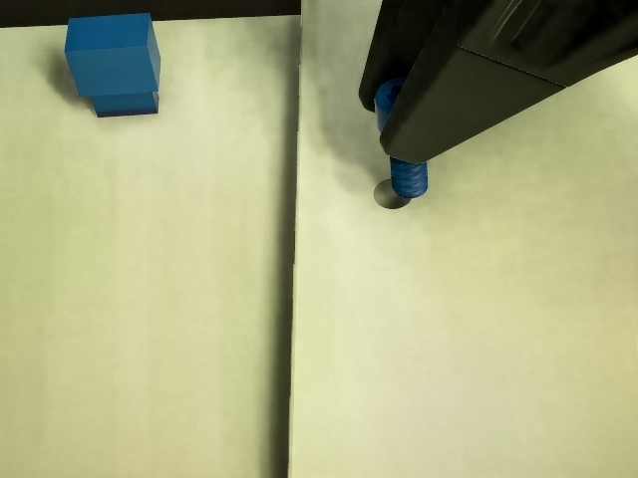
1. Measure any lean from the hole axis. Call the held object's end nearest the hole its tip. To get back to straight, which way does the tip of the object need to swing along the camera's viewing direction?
Away from the camera
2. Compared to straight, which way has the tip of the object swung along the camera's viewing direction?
Toward the camera
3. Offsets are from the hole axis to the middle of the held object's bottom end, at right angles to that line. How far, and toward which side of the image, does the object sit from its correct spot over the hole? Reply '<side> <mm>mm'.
right 4.0mm
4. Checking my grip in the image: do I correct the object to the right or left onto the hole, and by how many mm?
Left, 4.0 mm
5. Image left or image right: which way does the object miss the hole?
Image right
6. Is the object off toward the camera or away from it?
toward
